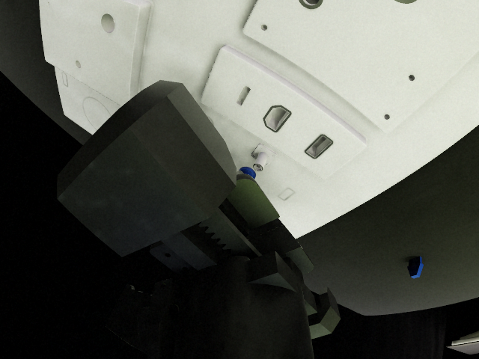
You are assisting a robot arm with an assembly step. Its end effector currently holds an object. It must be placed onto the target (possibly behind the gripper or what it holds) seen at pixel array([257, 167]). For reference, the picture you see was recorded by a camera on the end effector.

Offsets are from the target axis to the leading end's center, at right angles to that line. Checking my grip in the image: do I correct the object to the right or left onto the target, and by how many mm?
Right, 6 mm
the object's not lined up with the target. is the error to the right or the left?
to the left
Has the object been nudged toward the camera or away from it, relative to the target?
Away from it
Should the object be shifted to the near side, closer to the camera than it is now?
Yes
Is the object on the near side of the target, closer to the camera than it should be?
No
